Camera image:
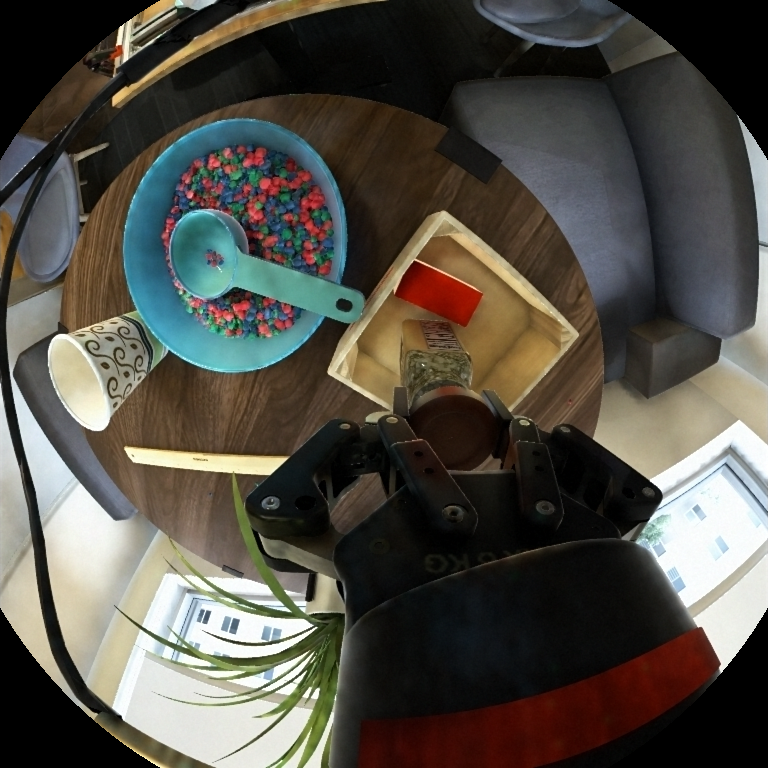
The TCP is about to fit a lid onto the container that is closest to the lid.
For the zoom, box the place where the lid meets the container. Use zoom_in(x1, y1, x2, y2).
zoom_in(370, 300, 540, 470)
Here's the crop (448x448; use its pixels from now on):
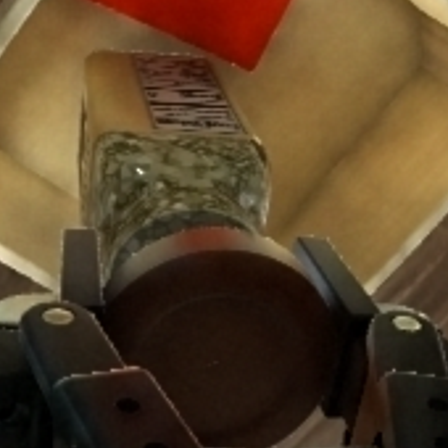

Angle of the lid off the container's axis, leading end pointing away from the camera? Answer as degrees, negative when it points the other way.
8

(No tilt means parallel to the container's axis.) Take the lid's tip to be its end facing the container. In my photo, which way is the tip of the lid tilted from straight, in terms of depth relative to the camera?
Away from the camera

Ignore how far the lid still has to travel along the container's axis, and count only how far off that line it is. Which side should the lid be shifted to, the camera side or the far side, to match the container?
The far side, 2.0 mm.

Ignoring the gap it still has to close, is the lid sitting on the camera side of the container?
Yes

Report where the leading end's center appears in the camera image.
(207, 337)

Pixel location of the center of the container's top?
(190, 284)

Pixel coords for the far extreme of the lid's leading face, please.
(231, 430)

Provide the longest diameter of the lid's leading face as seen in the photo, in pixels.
239 px

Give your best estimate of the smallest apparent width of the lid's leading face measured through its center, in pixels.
204 px

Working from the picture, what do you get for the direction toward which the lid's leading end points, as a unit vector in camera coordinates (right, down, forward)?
[0.06, -0.36, 0.93]

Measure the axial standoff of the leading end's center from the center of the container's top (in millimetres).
21.7 mm

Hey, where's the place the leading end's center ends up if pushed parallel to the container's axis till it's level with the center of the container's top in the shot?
(190, 275)
